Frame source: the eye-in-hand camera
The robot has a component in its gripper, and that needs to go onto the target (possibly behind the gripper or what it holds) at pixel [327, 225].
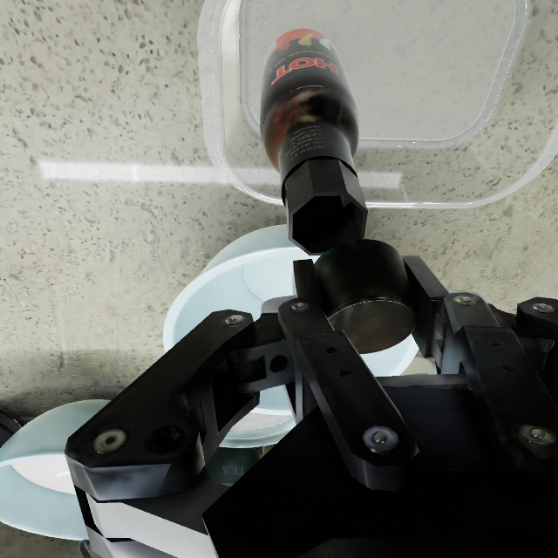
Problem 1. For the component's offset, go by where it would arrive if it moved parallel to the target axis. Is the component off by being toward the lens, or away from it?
Away from the lens, 21 mm.
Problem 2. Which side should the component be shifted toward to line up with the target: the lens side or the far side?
the lens side
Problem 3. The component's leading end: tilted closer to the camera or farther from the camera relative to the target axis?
Closer
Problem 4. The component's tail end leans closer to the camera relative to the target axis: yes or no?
No
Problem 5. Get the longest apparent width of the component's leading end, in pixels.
93 px
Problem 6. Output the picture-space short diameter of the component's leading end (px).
60 px
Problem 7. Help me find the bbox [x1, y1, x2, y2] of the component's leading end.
[310, 238, 402, 300]
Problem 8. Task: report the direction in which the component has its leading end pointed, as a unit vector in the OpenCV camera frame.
[-0.05, -0.75, 0.66]
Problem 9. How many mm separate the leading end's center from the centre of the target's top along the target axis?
3 mm
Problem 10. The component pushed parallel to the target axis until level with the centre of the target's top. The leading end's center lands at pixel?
(354, 265)
